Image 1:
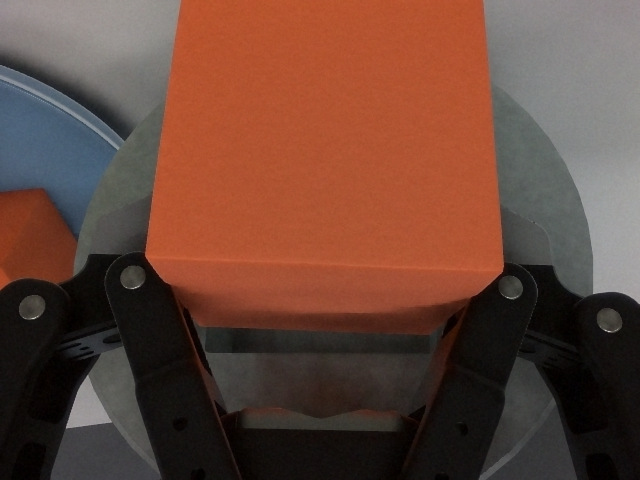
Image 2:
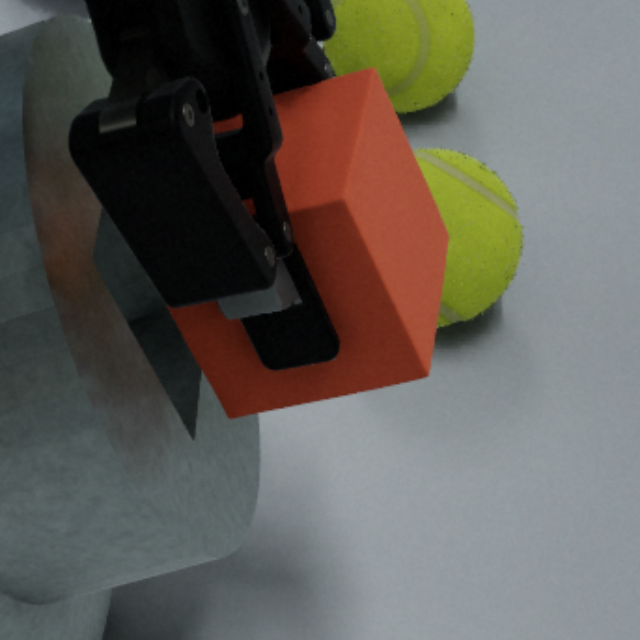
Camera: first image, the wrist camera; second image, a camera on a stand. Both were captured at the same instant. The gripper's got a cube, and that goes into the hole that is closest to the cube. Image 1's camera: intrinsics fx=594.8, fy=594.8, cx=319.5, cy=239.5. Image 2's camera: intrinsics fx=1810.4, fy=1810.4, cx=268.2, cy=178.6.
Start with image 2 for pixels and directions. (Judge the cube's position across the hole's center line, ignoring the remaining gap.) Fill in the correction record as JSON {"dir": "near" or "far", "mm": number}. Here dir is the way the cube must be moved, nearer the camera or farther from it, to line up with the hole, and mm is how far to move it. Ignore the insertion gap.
{"dir": "far", "mm": 0.9}

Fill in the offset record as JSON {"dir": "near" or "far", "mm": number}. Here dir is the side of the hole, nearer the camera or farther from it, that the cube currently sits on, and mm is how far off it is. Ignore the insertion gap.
{"dir": "near", "mm": 0.9}

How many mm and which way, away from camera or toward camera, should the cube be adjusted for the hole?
0.9 mm away from the camera.

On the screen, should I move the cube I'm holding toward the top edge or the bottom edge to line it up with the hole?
top

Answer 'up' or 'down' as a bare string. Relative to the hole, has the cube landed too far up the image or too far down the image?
down

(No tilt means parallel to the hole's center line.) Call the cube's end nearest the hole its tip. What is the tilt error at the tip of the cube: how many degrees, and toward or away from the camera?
7.4° away from the camera

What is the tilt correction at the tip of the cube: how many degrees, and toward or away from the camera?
7.4° toward the camera

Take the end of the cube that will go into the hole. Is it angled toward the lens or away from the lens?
Away from the lens

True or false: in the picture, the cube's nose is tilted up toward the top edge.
True

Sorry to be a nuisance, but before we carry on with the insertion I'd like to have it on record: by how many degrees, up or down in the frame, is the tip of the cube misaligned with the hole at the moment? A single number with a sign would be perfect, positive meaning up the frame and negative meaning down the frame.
+3.7°
